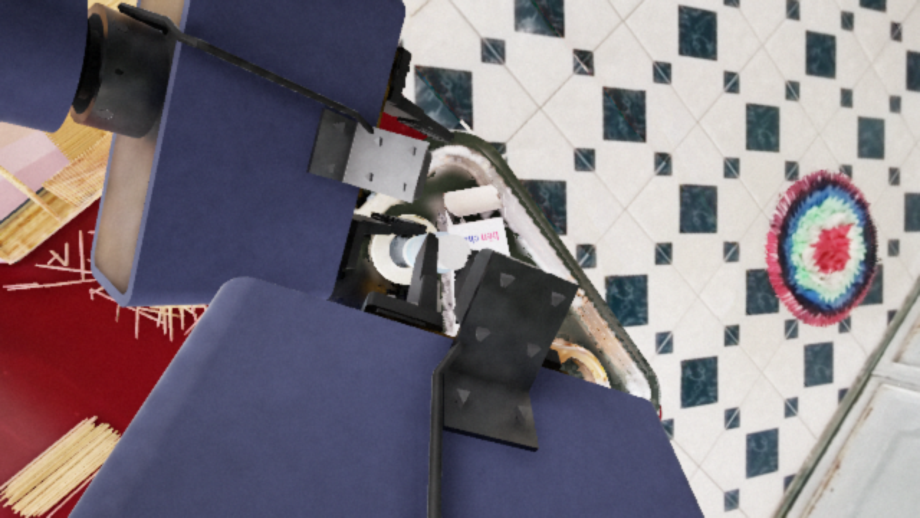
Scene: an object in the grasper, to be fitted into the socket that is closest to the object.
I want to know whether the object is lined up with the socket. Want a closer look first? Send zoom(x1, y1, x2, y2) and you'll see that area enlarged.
zoom(320, 180, 470, 330)
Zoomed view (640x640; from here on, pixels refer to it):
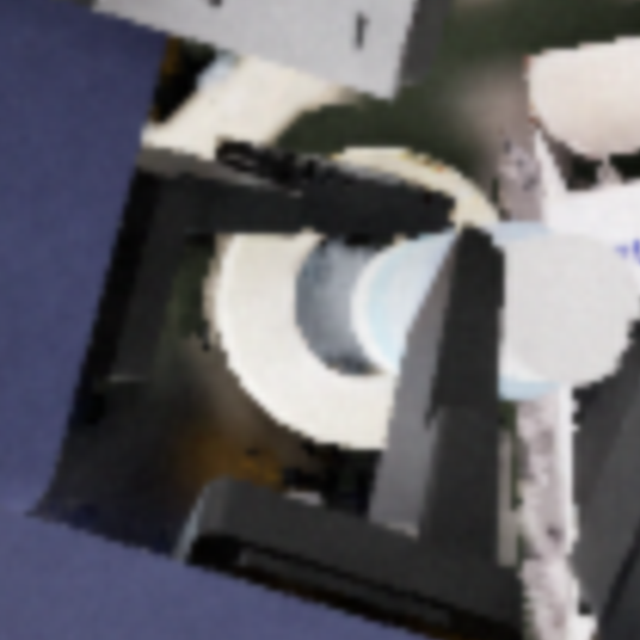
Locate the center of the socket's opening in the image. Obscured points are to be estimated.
[376, 297]
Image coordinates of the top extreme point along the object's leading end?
[417, 242]
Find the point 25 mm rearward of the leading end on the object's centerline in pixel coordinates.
[452, 310]
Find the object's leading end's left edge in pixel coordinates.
[350, 310]
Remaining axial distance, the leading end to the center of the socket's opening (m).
Unclear when looking along the axis: roughly 0.0000 to 0.0210 m. A look from the side would settle it.
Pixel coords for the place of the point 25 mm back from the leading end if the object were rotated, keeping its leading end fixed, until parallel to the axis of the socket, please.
[452, 311]
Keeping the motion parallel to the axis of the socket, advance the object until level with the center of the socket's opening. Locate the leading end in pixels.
[404, 310]
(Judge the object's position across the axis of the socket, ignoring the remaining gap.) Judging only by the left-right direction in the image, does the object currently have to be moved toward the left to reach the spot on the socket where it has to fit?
Yes
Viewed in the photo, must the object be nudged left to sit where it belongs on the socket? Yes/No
Yes
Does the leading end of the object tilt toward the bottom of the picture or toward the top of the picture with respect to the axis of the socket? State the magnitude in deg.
0°
